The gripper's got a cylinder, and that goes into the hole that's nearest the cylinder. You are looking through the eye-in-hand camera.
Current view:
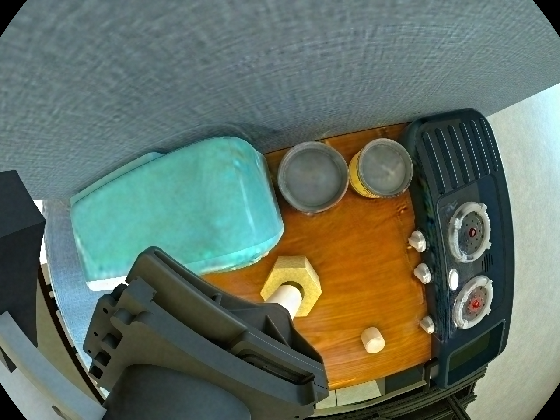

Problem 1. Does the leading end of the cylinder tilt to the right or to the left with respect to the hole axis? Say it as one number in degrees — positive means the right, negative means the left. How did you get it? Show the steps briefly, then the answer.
Leading end at (287,297)
20 mm back along its center line: (283,304)
If it were straight, that would be at (286,306)
The difference has a component of 3.8 px to the left
At about 1.02 px/mm, that's 3.8 / 1.02 = 3.7 mm
Its back end leans asin(3.7 / 20) = 11° that way, so its leading end points to the right
=> 11
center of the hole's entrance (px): (290,293)
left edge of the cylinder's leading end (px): (274,295)
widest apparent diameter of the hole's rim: 28 px
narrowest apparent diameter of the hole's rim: 25 px
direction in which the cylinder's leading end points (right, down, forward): [0.27, 0.04, 0.96]
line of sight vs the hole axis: 24 deg
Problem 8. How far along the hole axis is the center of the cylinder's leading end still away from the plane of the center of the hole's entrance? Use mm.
Can't tell exactly at this size: about 10 to 37 mm. A closer look would settle it.
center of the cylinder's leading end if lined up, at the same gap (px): (289,299)
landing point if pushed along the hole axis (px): (288,292)
